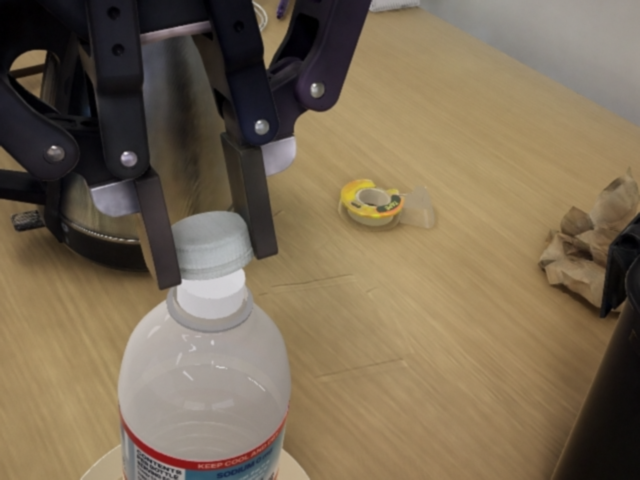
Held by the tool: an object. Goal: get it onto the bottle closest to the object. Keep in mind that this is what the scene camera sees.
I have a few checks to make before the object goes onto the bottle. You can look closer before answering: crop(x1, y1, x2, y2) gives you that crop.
crop(130, 160, 280, 310)
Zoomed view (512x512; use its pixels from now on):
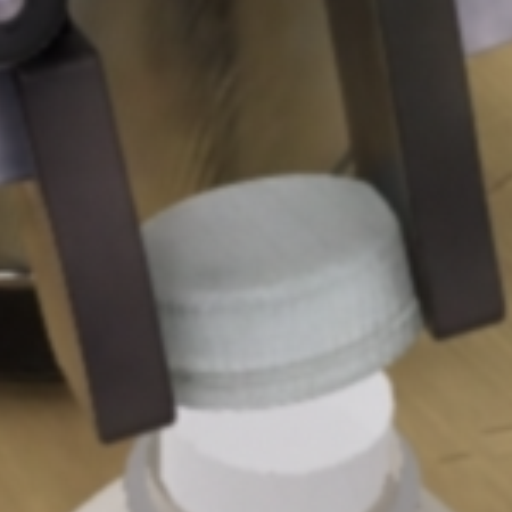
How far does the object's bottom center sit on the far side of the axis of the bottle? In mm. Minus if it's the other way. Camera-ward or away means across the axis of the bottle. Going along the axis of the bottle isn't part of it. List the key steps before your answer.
Bottom at (280, 339), bottle at (278, 395)
Gap along the axis ≈ 7.0 mm
Pushed straight on, it lands at (277, 394)
Its miss has a component of 0.6 px farther from the camera
Scale that way ≈ 6.78 px/mm
Offset = 0.6 / 6.78 = 0.1 mm
Answer: 0.1
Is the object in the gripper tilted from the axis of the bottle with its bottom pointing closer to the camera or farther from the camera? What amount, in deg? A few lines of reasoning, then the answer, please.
If it were straight, the object would be seen about 50° from end-on
It's seen about 64° from end-on
Its rear end leans 64 - 50 = 14° farther from the camera, so its bottom points closer to the camera
Answer: Closer, 14 degrees
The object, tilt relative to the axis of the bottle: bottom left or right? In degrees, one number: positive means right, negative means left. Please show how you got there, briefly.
Bottom at (280, 339)
10 mm back along its center line: (259, 244)
If it were straight, that would be at (284, 255)
The difference has a component of 25.6 px left
At about 10.89 px/mm, that's 25.6 / 10.89 = 2.4 mm
Its rear end leans asin(2.4 / 10) = 14° that way, so its bottom points right
Answer: 14
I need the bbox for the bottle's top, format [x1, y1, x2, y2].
[162, 322, 393, 472]
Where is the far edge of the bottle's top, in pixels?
(282, 322)
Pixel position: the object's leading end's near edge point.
(268, 409)
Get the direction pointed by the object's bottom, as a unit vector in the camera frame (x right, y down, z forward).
[0.13, 0.89, 0.43]
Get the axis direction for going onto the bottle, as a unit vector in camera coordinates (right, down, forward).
[-0.13, 0.79, 0.61]
